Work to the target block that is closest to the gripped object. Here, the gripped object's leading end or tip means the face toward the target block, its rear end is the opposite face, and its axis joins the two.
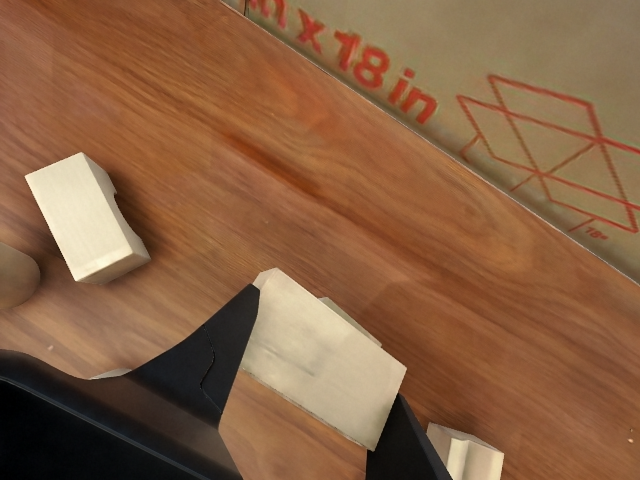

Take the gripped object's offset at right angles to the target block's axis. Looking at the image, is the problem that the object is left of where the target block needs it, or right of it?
It's left of it.
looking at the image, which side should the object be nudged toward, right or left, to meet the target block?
right
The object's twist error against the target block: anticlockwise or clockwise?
The twist error is anticlockwise.
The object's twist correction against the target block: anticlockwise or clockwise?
The twist correction is clockwise.
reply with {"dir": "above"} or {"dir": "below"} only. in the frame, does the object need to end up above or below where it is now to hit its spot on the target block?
{"dir": "above"}
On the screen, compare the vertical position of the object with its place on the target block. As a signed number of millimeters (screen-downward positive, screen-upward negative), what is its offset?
+0.7 mm
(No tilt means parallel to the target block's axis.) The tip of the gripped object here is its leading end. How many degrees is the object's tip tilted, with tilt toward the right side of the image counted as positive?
-22°
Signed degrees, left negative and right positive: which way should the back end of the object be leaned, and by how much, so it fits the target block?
-22°
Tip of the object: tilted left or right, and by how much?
Left by 22°
